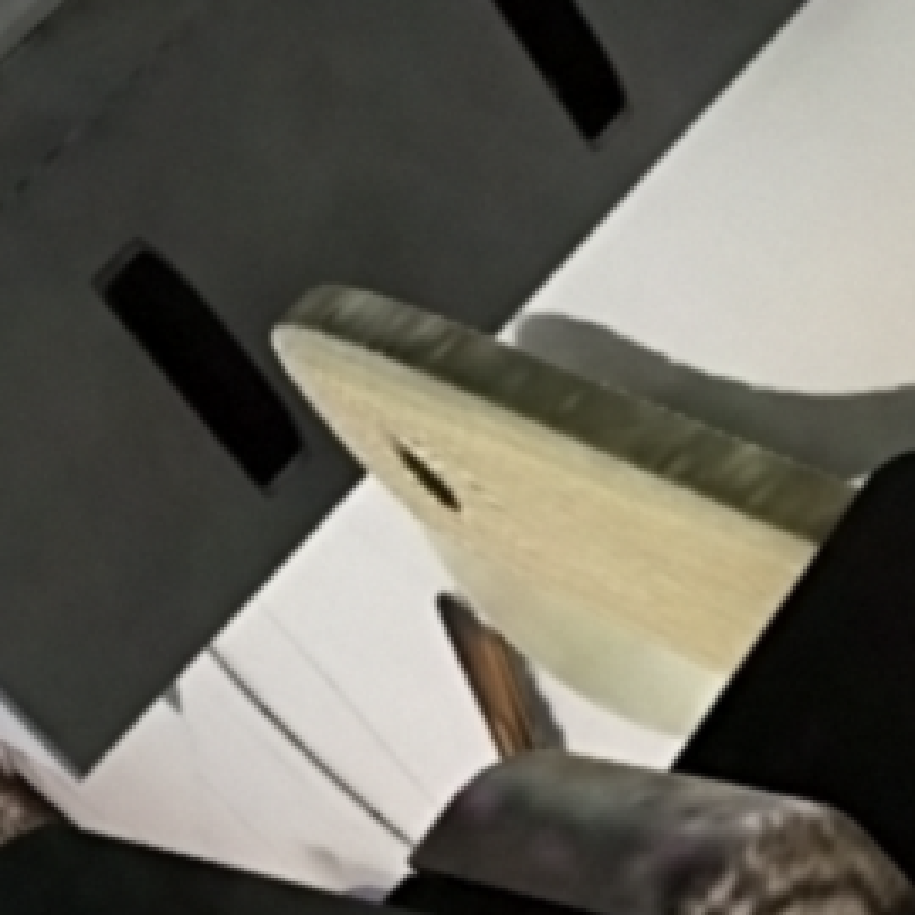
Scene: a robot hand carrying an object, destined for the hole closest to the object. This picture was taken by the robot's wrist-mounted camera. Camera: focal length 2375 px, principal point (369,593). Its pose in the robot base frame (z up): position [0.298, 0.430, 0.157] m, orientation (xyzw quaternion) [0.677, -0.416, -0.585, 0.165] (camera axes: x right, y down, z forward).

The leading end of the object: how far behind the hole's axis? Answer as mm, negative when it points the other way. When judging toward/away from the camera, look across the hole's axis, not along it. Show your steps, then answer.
Leading end at (337,389), hole at (209,367)
Gap along the axis ≈ 29.6 mm
Pushed straight in, it lands at (186,359)
Its miss has a component of 23.6 px toward the viewer
Scale that way ≈ 8.89 px/mm
Offset = 23.6 / 8.89 = 2.7 mm
So: -2.7

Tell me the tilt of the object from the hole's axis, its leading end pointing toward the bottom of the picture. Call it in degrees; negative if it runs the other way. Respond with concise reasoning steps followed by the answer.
Leading end at (337,389)
50 mm back along its center line: (642,511)
If it were straight, that would be at (693,458)
The difference has a component of 60.8 px toward the bottom of the picture
At about 14.05 px/mm, that's 60.8 / 14.05 = 4.3 mm
Its rear end leans asin(4.3 / 50) = 5° that way, so its leading end points toward the top of the picture
So: -5

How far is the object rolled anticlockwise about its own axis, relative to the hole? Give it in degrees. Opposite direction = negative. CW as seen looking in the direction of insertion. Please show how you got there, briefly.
Across its leading end, its midline runs from (314,411) to (360,367)
Matched to the hole, that would run from (314,411) to (361,367)
So it's rolled about 0°
So: 0

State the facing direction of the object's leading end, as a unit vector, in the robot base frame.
[-0.69, 0.71, -0.11]

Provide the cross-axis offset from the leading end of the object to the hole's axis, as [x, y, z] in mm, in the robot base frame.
[-1.6, -1.6, -1.4]

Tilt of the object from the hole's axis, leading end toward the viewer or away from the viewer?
away

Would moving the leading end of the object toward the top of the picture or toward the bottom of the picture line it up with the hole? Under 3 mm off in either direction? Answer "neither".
neither

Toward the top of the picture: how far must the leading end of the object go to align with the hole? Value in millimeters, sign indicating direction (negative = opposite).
-0.3
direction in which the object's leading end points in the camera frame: [-0.44, -0.25, 0.86]
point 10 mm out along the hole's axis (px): (257,376)
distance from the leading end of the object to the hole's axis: 2.7 mm
